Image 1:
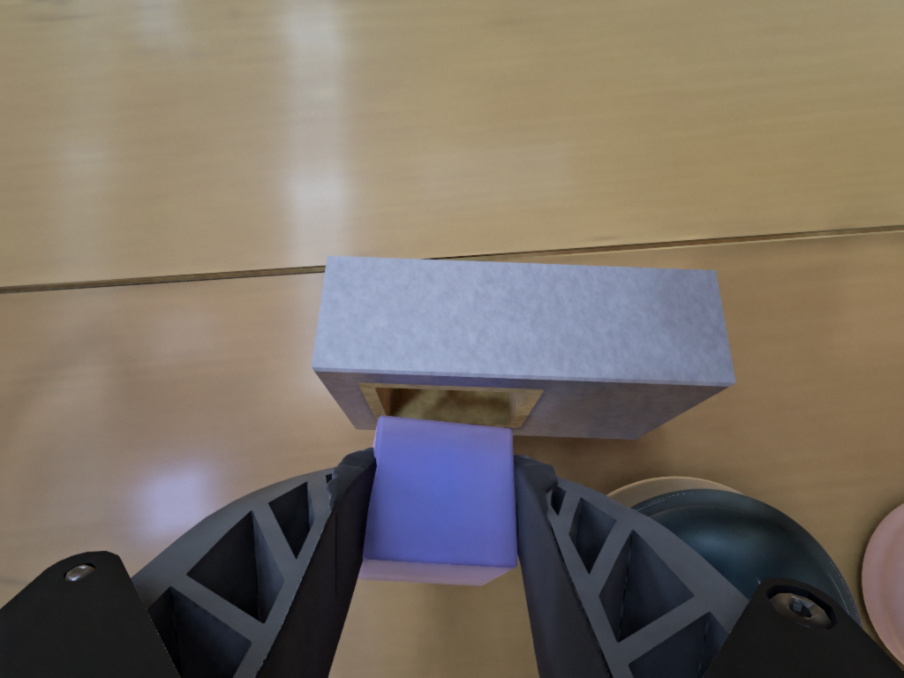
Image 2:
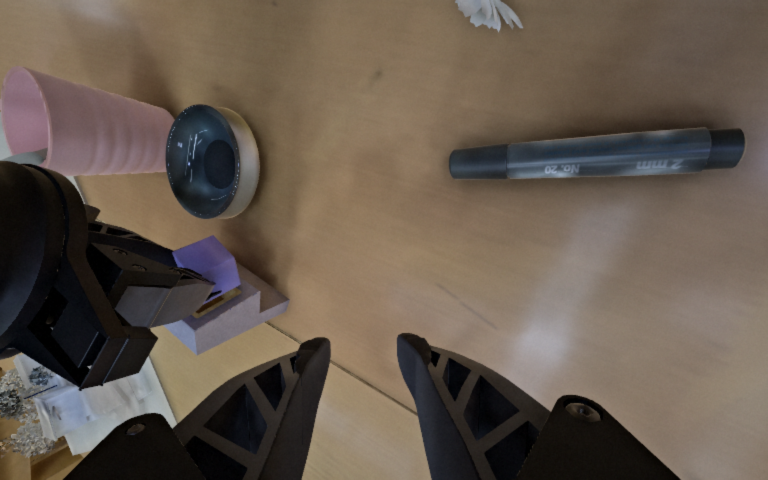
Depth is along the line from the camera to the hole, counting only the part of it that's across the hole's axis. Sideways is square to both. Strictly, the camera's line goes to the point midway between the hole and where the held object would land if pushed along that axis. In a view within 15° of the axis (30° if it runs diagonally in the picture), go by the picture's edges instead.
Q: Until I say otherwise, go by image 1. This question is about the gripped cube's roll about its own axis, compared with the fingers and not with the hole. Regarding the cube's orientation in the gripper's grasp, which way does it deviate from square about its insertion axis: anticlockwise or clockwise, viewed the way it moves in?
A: Clockwise
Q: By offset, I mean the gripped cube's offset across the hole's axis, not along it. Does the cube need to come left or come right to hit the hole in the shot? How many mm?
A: Right, 2.8 mm
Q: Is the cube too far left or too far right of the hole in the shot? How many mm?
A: Left, 2.8 mm
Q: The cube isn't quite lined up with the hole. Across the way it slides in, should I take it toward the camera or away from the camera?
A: toward
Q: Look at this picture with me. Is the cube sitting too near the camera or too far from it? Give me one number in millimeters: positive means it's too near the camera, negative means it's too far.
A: -5.5 mm
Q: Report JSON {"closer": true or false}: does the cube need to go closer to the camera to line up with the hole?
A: {"closer": true}
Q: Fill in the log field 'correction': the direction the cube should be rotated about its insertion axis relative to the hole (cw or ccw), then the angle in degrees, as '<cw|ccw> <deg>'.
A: ccw 10
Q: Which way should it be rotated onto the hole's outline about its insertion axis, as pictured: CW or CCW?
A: CCW
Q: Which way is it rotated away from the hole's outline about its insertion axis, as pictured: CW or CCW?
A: CW
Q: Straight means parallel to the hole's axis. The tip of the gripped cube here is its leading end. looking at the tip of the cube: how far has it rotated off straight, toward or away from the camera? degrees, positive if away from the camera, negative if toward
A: +11°
